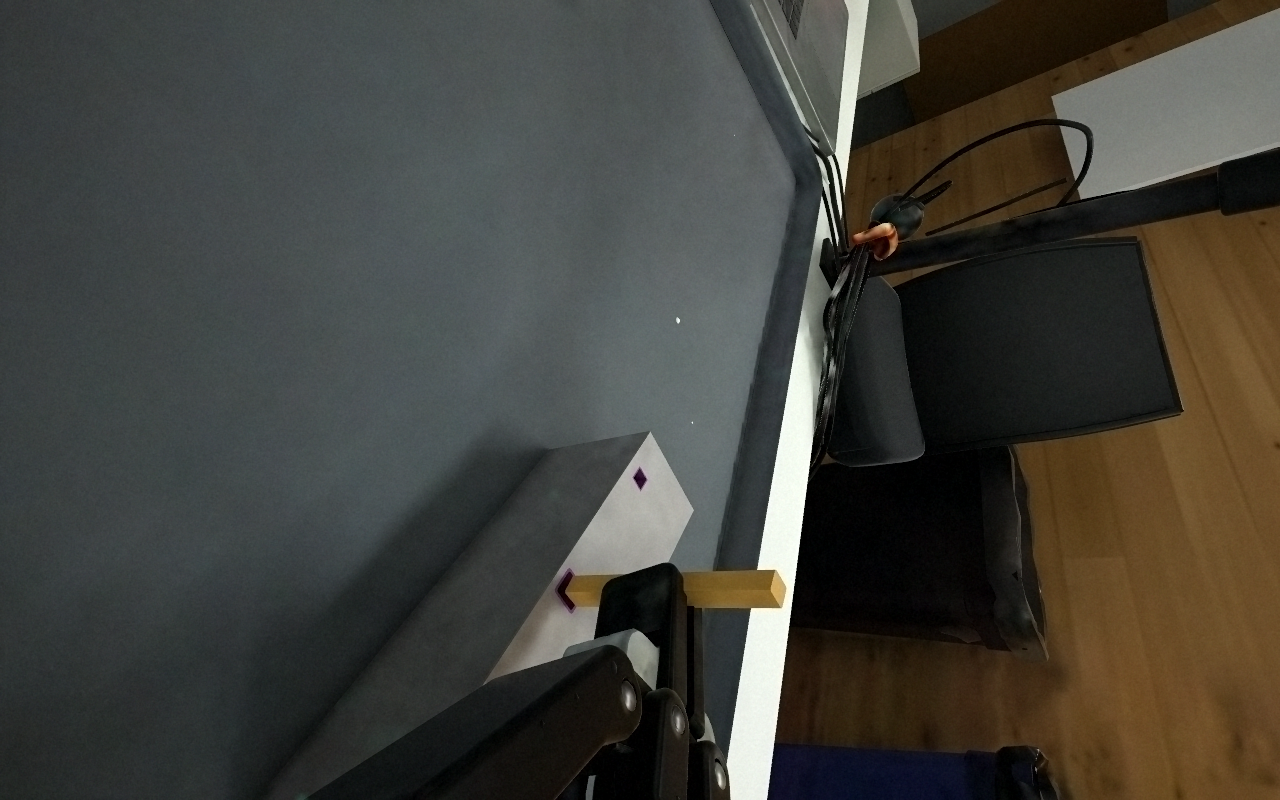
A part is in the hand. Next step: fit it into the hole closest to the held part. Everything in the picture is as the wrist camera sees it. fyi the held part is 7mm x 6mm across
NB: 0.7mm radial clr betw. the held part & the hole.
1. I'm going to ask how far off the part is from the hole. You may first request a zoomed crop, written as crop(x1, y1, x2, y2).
crop(530, 540, 630, 640)
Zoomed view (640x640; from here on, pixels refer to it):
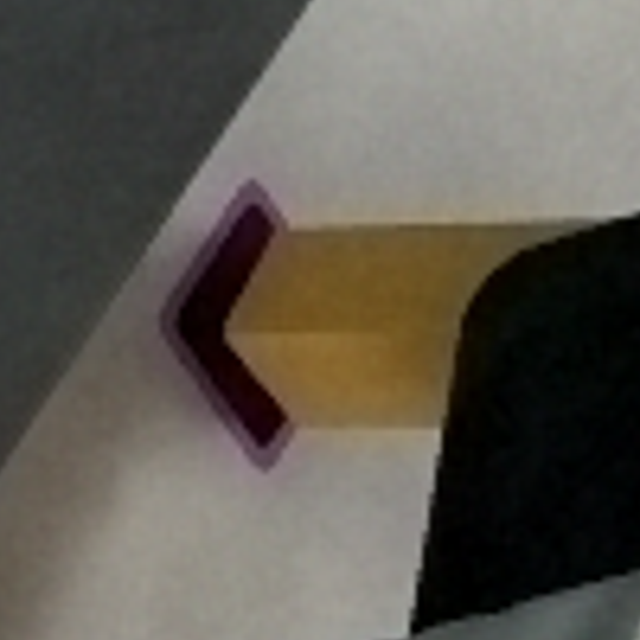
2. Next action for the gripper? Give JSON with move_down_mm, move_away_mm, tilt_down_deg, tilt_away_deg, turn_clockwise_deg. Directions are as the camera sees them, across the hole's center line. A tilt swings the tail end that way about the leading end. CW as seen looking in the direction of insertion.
{"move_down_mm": -0.1, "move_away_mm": 0.2, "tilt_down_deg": 0, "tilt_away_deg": 0, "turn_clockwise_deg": 5}
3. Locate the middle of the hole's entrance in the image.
(258, 324)
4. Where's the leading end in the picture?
(291, 327)
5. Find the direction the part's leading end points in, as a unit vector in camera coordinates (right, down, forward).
[-0.80, 0.18, 0.57]
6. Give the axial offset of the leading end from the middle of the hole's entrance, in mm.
2 mm
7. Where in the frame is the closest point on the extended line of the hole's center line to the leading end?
(294, 324)
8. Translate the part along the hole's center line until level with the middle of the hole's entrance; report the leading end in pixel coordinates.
(254, 327)
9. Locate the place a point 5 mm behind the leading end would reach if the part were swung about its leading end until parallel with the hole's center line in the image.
(375, 327)
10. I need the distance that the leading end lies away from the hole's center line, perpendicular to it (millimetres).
0 mm
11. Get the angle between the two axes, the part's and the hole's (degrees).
1°
